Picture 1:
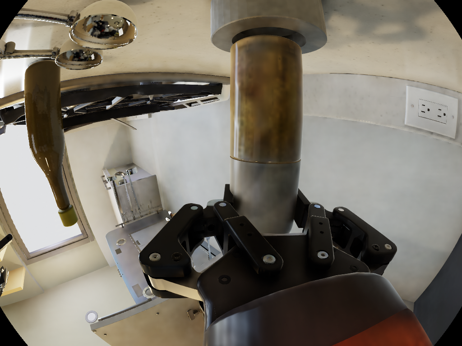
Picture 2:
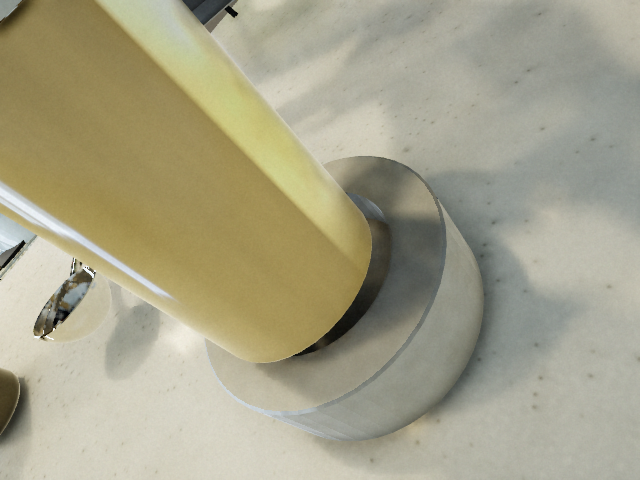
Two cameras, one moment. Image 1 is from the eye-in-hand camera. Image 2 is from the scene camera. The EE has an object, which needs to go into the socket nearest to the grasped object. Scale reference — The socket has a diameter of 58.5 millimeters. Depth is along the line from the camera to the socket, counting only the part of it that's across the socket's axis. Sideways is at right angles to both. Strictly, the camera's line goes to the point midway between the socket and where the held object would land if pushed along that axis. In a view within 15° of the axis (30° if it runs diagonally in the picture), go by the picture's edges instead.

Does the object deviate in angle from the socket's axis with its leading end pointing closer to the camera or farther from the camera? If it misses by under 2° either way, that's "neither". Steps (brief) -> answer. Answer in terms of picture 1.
If it were straight, the object would be seen about 71° from end-on
It's seen about 66° from end-on
Its rear end leans 71 - 66 = 5° closer to the camera, so its leading end points farther from the camera
Final answer: farther
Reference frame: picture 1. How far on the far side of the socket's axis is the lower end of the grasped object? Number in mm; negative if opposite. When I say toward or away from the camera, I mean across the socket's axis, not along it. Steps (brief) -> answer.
Picture 1: leading end at (265, 49), socket at (269, 41)
Picture 2: leading end at (292, 275), socket at (307, 267)
Let g be the gap along the axis, d the offset away from picture 1's camera, and s the offset to the right in picture 1
s ≈ -3.0 mm
In picture 1 it looks 7.0 mm out along the axis: 0.93 g + 0.36 d = 7.0
In picture 2 it looks 2.0 mm out along the axis: 0.73 g - 0.6 d - 0.33 s = 2.0
Solving: g = 5.6 mm, d = 5.1 mm
Final answer: 5.1
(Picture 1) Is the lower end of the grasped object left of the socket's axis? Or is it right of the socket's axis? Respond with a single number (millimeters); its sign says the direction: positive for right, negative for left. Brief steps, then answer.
Leading end at (265, 49), socket at (269, 41)
Gap along the axis ≈ 5.6 mm
Pushed straight in, it lands at (265, 43)
Its miss has a component of 3.7 px left
Scale that way ≈ 1.25 px/mm
Offset = 3.7 / 1.25 = 3.0 mm
Final answer: -3.0
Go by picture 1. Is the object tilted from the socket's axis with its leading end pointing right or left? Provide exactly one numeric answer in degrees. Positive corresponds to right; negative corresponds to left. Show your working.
Leading end at (265, 49)
50 mm back along its center line: (266, 107)
If it were straight, that would be at (267, 108)
The difference has a component of 0.8 px left
At about 1.25 px/mm, that's 0.8 / 1.25 = 0.6 mm
Its rear end leans asin(0.6 / 50) = 1° that way, so its leading end points right
Final answer: 1
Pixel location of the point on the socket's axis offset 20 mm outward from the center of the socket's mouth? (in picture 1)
(270, 64)
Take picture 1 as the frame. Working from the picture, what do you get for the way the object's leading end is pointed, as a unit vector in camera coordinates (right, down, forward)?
[0.00, -0.97, -0.25]
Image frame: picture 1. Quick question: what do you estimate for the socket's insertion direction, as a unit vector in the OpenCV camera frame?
[-0.03, -0.94, -0.34]
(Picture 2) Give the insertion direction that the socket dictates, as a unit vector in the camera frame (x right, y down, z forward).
[0.54, 0.51, 0.67]
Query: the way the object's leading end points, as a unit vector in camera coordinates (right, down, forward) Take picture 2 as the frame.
[0.57, 0.57, 0.60]
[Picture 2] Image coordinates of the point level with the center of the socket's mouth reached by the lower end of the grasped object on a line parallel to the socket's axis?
(302, 283)
